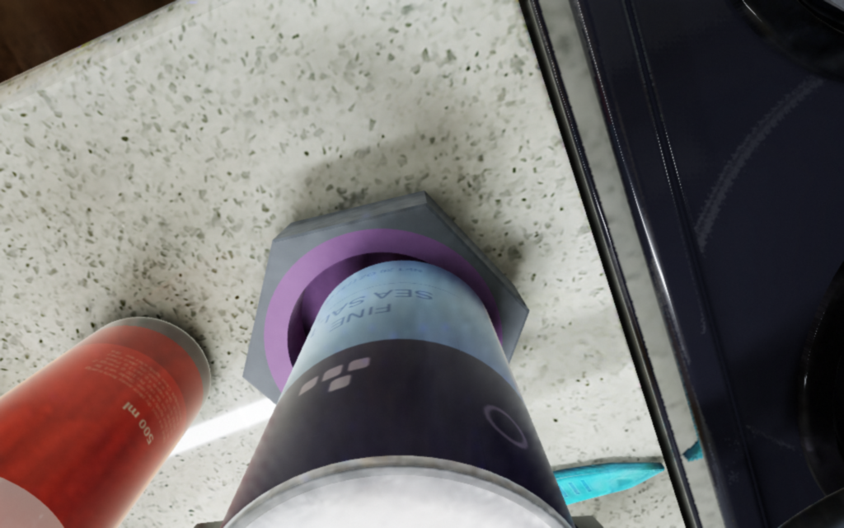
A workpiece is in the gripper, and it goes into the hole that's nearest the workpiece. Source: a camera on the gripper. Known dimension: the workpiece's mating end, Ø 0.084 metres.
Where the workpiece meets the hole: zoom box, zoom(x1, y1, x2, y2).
zoom(170, 68, 630, 528)
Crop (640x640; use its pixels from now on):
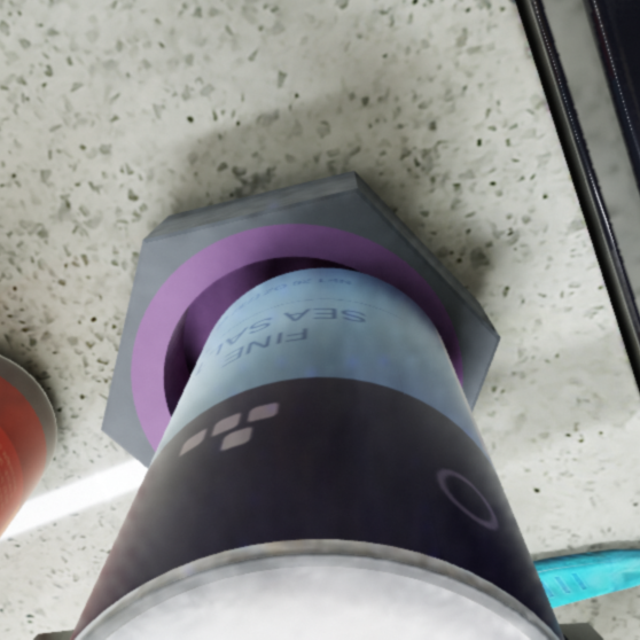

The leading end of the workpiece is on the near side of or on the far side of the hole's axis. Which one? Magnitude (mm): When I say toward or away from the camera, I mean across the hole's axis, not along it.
0 mm

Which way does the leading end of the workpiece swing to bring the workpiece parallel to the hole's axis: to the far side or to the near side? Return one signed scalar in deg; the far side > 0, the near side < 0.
0
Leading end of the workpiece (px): (325, 390)
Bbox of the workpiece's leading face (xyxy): [197, 267, 451, 500]
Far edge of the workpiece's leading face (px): (317, 500)
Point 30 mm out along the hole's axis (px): (293, 430)
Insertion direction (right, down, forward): [-0.02, -0.29, 0.96]
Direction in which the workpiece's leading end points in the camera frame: [-0.03, -0.28, 0.96]
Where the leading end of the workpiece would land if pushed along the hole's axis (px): (325, 387)
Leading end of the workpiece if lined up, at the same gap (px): (297, 387)
